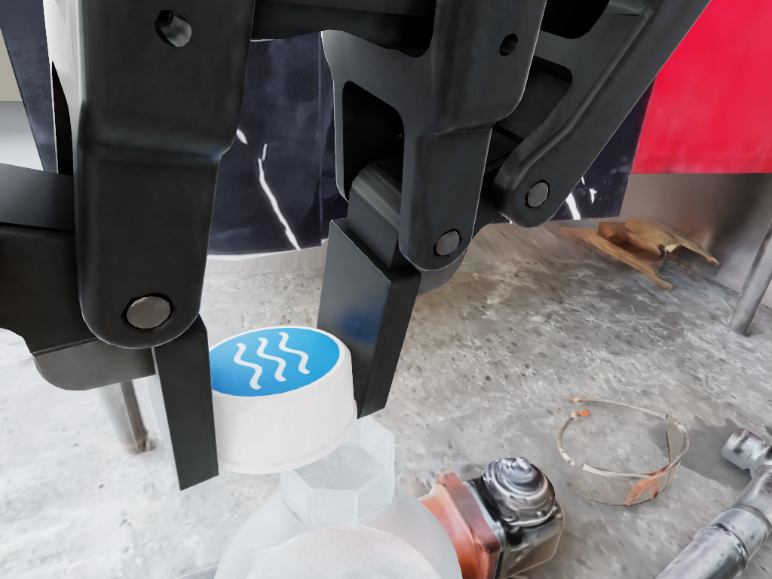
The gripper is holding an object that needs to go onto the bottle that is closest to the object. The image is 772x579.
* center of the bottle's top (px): x=339, y=448
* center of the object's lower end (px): x=279, y=418
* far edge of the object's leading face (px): x=282, y=377
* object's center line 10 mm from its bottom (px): x=273, y=375
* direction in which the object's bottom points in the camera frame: [0.02, 0.93, 0.36]
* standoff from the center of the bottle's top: 11.4 mm
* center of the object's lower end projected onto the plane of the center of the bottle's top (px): x=282, y=458
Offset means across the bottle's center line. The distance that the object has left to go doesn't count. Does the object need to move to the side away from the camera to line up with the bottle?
Yes
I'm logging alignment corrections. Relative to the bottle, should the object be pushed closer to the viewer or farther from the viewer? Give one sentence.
It should be pushed farther from the viewer.
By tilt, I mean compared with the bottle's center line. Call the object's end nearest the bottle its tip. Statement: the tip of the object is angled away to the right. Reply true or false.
true
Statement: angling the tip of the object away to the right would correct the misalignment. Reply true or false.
false
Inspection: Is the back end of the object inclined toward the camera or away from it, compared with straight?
The back end is inclined 7° away from the camera.
